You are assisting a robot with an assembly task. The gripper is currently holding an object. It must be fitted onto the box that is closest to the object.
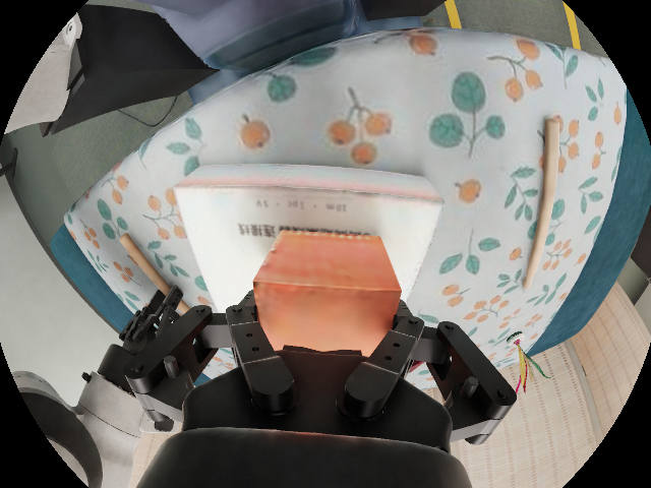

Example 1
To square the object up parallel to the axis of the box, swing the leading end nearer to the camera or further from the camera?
Nearer
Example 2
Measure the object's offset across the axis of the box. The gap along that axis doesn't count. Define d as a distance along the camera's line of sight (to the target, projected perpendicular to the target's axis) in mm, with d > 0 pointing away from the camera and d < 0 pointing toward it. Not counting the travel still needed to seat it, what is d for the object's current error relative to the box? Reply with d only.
-18.6
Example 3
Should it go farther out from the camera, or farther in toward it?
Farther out from the camera, 18.6 mm.
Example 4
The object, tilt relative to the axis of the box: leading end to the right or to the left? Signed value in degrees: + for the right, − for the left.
1.0
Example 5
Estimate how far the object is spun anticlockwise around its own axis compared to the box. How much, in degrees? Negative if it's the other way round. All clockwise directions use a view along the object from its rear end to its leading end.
0.6
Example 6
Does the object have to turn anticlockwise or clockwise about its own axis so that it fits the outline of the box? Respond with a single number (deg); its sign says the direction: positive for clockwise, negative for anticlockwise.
0.6
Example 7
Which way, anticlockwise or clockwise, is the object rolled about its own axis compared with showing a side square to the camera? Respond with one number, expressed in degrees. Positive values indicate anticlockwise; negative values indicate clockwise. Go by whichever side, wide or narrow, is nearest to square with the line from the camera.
0.3
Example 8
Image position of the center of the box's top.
(301, 278)
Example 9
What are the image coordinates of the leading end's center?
(328, 272)
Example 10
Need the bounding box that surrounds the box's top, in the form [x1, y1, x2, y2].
[172, 186, 447, 333]
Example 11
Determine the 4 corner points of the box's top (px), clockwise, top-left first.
(172, 186), (447, 201), (392, 333), (220, 318)
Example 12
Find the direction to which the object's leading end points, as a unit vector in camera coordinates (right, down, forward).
[0.05, -0.43, 0.90]
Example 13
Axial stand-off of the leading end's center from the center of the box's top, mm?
7.7 mm
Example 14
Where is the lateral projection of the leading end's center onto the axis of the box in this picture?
(300, 284)
